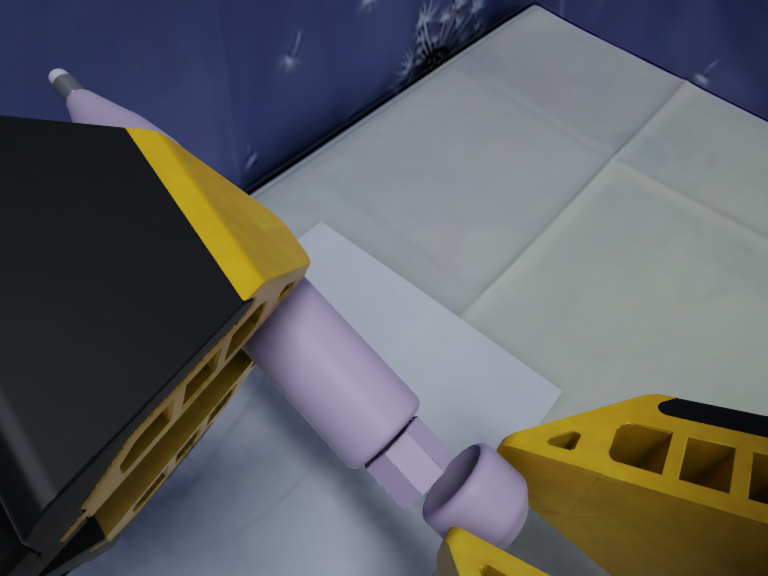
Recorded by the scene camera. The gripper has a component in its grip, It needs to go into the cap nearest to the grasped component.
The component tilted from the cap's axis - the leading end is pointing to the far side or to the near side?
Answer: Near side

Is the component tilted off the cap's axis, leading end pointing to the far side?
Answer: No

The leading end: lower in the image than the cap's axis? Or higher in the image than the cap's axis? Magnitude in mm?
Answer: 4.1 mm lower

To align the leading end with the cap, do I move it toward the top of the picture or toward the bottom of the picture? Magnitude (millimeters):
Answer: 4.1 mm up

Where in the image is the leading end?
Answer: (426, 479)

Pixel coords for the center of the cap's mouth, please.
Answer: (452, 477)

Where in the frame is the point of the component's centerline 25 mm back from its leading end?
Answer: (348, 395)

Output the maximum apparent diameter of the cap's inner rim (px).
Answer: 85

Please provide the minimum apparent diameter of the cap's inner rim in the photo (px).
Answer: 24

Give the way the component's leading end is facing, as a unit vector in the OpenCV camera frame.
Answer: [0.69, 0.72, -0.12]

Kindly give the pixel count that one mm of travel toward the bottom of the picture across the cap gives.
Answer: 4.6

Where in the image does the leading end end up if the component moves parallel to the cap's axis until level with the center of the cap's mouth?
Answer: (439, 492)

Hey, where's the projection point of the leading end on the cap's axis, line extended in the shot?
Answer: (439, 465)

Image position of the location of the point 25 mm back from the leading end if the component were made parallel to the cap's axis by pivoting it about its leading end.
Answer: (342, 401)
